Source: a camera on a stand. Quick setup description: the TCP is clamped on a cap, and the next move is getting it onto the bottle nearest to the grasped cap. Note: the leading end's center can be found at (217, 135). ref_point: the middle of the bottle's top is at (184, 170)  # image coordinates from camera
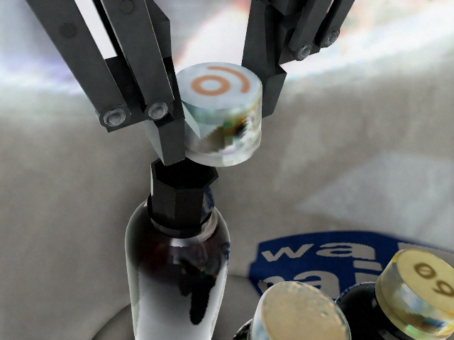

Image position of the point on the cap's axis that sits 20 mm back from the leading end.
(216, 86)

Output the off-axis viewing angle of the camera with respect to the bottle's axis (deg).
52°

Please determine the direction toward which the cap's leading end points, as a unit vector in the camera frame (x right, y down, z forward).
[-0.01, 0.69, 0.72]

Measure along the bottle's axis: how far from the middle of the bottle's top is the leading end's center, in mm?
15.9 mm

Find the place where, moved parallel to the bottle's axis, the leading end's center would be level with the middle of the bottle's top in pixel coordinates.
(212, 170)

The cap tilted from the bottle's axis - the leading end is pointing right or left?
Right

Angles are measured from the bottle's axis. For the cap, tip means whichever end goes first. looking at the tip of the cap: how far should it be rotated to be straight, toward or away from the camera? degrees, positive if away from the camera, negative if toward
-9°

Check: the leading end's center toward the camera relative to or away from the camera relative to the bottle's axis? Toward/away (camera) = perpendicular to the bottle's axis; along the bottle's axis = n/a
Away
